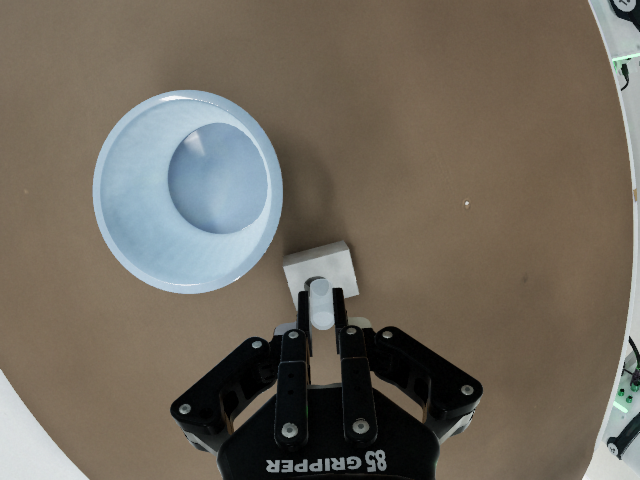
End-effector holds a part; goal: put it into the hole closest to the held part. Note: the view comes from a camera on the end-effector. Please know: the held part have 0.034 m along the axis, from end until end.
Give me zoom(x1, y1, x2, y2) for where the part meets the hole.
zoom(270, 250, 370, 350)
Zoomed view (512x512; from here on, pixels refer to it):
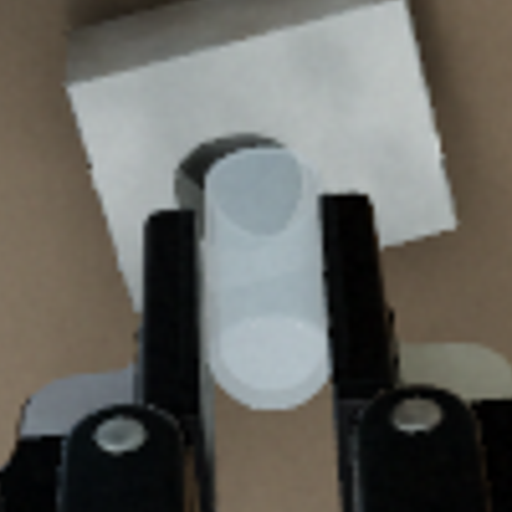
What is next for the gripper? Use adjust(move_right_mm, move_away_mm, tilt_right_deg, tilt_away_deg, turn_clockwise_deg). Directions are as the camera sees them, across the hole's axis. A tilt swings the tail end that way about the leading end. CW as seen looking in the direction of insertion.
adjust(-3.3, 0.3, 6, -13, 0)
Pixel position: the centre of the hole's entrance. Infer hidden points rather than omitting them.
(238, 192)
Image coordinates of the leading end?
(264, 192)
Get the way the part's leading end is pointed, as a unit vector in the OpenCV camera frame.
[-0.02, -0.46, 0.89]
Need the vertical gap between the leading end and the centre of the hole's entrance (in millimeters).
2.9 mm
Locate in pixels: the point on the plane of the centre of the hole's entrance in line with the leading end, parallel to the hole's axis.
(262, 184)
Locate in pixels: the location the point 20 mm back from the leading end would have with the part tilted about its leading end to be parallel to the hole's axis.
(280, 253)
